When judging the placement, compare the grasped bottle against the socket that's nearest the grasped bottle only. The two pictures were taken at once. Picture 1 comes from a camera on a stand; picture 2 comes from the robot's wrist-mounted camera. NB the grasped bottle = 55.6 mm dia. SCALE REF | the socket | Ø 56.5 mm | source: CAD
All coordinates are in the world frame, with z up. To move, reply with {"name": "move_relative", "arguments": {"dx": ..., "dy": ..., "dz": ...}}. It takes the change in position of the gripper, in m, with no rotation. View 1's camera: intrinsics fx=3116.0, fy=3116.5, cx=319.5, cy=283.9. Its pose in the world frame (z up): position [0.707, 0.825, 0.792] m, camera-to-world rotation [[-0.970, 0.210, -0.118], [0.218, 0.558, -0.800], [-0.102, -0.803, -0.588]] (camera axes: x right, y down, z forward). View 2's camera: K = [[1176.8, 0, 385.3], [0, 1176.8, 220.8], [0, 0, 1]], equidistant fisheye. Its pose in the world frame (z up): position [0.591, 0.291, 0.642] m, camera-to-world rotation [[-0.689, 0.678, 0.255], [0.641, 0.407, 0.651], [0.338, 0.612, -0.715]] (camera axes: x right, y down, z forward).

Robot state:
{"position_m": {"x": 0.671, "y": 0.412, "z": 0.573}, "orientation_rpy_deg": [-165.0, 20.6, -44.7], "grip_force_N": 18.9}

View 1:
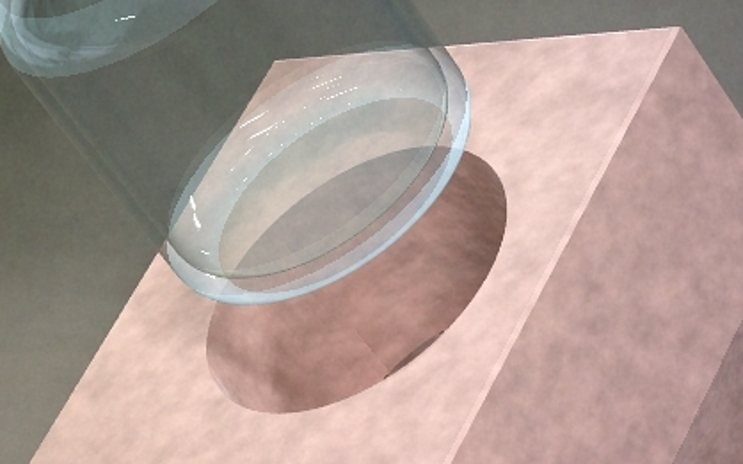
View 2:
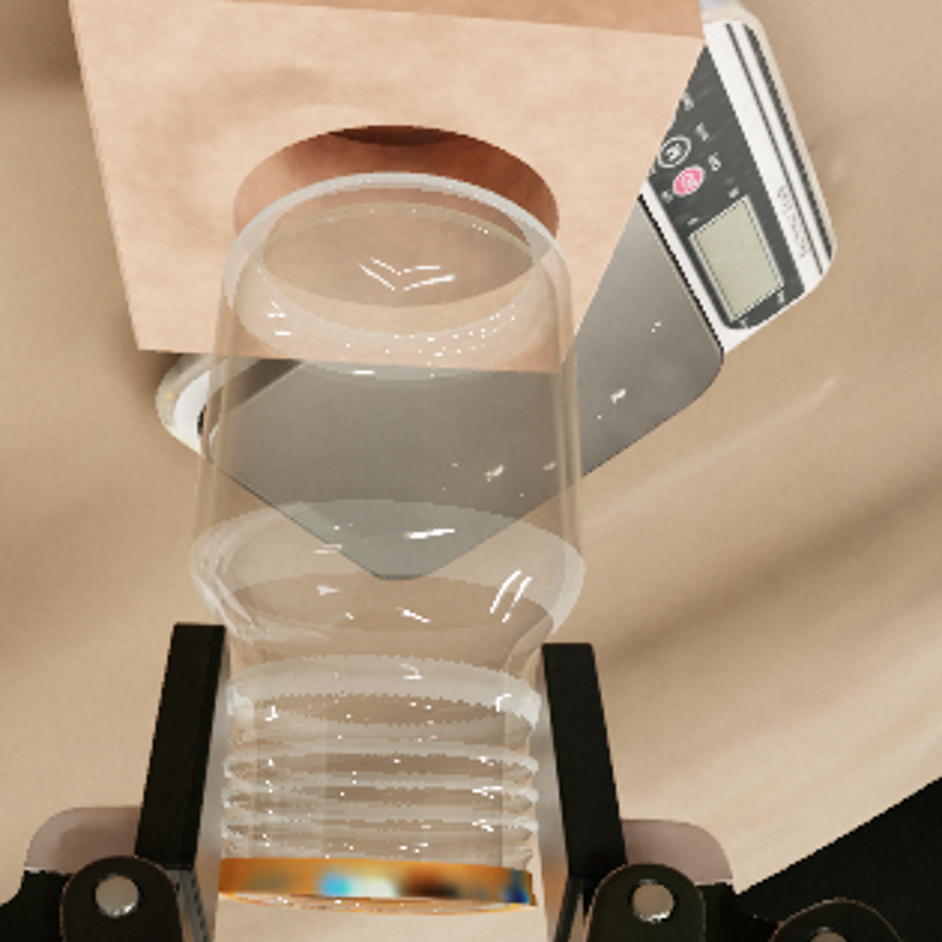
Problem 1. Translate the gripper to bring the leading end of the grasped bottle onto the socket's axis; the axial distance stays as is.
{"name": "move_relative", "arguments": {"dx": 0.005, "dy": 0.005, "dz": -0.002}}
